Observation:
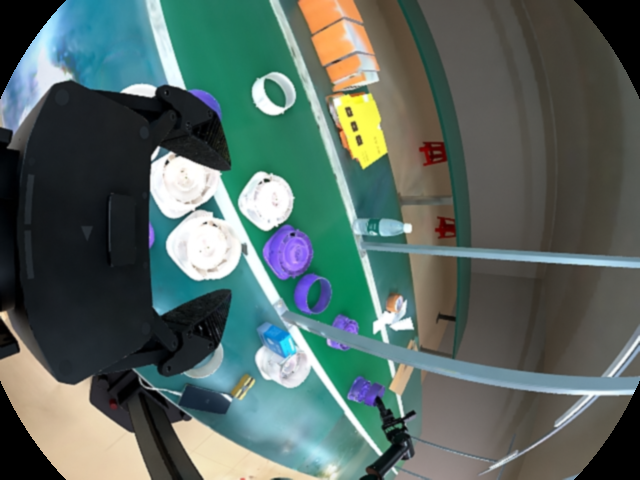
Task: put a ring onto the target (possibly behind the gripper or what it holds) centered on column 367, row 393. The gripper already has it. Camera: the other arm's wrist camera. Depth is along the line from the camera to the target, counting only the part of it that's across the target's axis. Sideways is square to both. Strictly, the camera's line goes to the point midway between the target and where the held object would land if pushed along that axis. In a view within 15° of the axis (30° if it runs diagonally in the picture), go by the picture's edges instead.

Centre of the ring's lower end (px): [371, 393]
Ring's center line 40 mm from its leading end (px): [377, 396]
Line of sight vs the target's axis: 69 degrees
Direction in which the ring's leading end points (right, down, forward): [-0.76, -0.11, 0.64]

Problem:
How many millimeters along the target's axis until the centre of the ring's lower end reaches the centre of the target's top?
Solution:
Unclear at this size: about 0 to 117 mm. A closer look would settle it.
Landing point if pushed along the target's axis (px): [368, 391]
